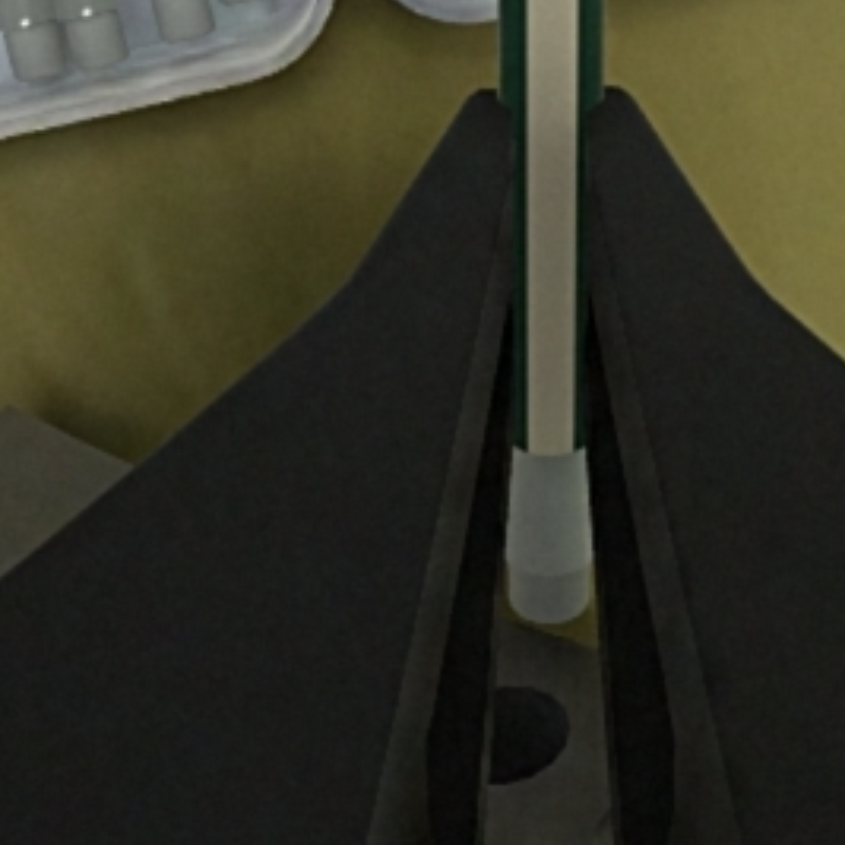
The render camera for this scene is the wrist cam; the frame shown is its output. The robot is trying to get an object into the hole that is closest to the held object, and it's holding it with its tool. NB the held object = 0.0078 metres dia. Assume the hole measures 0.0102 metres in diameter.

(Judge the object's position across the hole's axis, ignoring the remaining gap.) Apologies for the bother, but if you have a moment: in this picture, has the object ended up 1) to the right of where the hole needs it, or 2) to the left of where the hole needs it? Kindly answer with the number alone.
1
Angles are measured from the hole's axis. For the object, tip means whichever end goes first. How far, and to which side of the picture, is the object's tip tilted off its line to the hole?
13.5° to the left
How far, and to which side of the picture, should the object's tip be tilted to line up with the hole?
13.5° to the right
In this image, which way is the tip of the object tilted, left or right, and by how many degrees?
Left, 13.5 degrees
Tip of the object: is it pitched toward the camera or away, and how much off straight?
Toward, 4.5°
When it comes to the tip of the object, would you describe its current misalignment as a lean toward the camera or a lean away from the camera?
Toward
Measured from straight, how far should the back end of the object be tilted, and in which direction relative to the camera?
4.5°, toward the camera
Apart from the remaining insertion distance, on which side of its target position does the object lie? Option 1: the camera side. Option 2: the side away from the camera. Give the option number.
2
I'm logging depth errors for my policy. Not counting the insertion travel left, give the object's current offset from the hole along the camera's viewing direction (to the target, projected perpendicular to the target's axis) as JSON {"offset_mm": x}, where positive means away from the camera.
{"offset_mm": 11.1}
